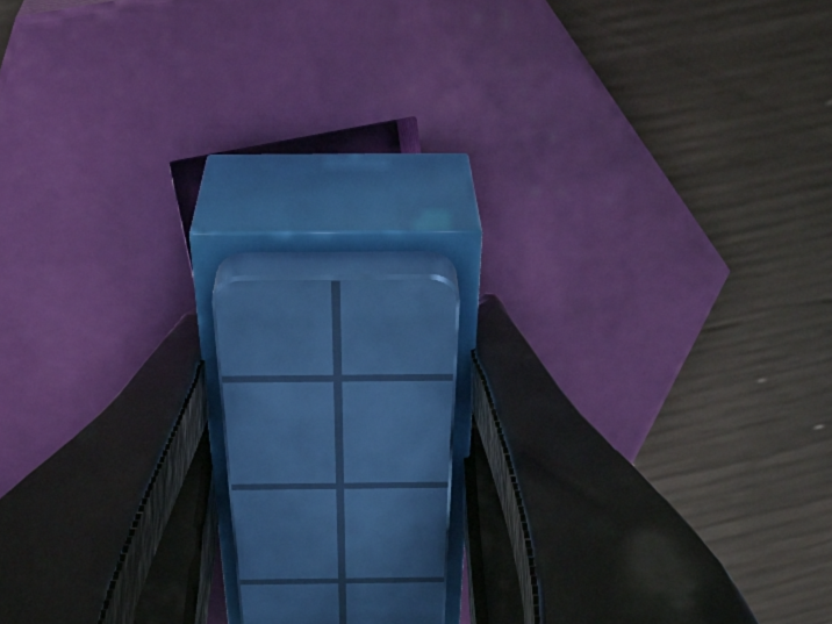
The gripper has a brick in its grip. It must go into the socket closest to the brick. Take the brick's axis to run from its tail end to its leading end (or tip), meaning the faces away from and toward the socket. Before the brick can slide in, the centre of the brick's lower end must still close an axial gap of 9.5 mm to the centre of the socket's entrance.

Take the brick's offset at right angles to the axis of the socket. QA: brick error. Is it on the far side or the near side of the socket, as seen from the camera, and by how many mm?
Near side, 3 mm
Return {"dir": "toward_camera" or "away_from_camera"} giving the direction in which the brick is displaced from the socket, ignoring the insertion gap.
{"dir": "toward_camera"}
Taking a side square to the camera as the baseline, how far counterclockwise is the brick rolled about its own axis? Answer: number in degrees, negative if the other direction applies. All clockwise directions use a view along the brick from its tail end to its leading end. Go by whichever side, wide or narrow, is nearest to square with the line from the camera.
1
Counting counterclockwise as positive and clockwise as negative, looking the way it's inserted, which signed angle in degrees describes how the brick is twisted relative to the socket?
-7°
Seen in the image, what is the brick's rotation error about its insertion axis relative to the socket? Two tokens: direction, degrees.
clockwise 7
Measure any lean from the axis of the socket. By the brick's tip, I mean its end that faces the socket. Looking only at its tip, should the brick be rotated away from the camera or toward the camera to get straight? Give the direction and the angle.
Away from the camera, 7°
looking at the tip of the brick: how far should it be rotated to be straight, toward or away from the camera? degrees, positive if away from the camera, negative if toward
+7°
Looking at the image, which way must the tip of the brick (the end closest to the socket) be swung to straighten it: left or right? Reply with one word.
left
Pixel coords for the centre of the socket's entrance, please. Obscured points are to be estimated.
(330, 357)
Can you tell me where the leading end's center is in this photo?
(342, 365)
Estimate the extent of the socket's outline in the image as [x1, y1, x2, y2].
[167, 115, 466, 571]
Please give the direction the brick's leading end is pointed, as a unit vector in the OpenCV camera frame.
[-0.02, -0.55, 0.83]
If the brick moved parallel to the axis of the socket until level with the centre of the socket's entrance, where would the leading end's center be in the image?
(330, 337)
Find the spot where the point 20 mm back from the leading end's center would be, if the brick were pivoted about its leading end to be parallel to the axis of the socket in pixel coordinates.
(371, 433)
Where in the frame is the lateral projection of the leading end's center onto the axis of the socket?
(342, 386)
